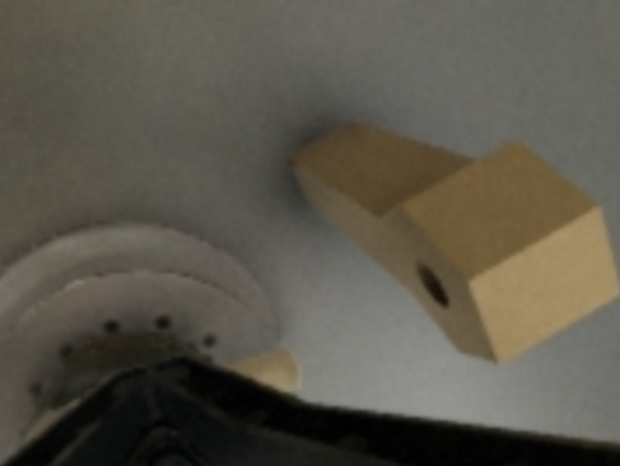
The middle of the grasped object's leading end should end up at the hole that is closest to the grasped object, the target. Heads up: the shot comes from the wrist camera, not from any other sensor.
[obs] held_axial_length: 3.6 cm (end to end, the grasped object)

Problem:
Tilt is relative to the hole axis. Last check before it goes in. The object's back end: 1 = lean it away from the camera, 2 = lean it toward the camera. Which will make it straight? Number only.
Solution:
1

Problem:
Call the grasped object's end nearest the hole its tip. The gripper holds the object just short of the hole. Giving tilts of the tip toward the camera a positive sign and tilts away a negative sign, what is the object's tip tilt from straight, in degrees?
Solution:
-14°

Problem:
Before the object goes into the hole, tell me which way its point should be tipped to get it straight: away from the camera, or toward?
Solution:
Toward

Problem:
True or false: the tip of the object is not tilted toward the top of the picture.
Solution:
True

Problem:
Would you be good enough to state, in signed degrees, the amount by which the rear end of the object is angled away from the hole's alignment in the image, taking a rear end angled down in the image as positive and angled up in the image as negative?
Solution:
-11°

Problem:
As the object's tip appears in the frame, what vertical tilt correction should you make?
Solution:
Tip tilted up
